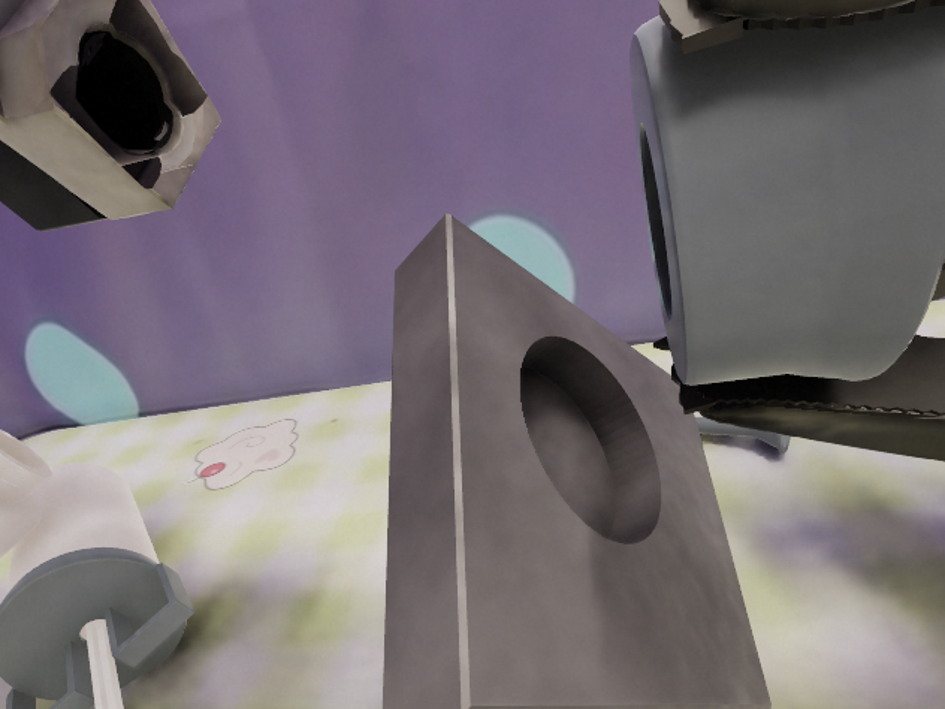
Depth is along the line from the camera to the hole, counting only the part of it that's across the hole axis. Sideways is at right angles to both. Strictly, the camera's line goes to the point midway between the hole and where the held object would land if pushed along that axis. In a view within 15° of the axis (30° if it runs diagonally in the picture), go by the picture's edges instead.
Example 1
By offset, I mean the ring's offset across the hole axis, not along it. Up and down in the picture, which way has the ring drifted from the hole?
Up
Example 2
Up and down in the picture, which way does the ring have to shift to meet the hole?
Down
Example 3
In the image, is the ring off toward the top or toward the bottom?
Top
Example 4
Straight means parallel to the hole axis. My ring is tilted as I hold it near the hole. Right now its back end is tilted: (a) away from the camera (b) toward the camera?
a
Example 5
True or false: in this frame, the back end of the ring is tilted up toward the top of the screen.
False
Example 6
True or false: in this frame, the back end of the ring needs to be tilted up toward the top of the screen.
True
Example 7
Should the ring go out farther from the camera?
Yes
